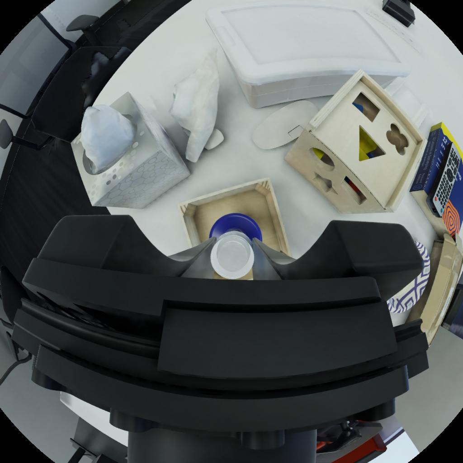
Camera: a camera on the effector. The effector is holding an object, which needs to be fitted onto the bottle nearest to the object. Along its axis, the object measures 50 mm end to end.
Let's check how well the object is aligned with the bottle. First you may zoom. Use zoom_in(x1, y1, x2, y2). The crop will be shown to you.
zoom_in(170, 200, 270, 300)
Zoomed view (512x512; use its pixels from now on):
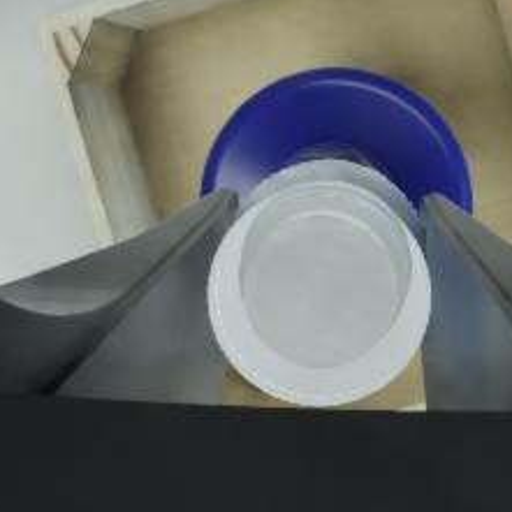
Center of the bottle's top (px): [330, 219]
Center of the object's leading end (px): [328, 255]
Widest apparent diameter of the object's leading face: 192 px
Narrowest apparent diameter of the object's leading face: 189 px
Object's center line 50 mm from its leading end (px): [318, 298]
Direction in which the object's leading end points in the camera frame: [0.03, 0.01, 1.00]
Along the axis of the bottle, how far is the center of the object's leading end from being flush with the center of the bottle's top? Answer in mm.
Unclear when looking along the axis: about 13 to 31 mm. A side view would help.
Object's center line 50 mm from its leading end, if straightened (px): [306, 335]
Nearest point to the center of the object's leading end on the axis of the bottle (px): [324, 235]
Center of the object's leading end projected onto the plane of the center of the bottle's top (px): [333, 236]
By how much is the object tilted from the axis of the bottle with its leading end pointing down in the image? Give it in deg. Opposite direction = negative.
4
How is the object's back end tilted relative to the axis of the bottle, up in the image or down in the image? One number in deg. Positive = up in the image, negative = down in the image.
4
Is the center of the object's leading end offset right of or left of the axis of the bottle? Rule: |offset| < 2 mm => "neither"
neither
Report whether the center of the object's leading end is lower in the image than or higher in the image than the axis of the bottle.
Lower
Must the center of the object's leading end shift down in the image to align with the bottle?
No
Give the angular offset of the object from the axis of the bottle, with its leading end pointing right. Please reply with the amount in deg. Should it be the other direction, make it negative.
-1
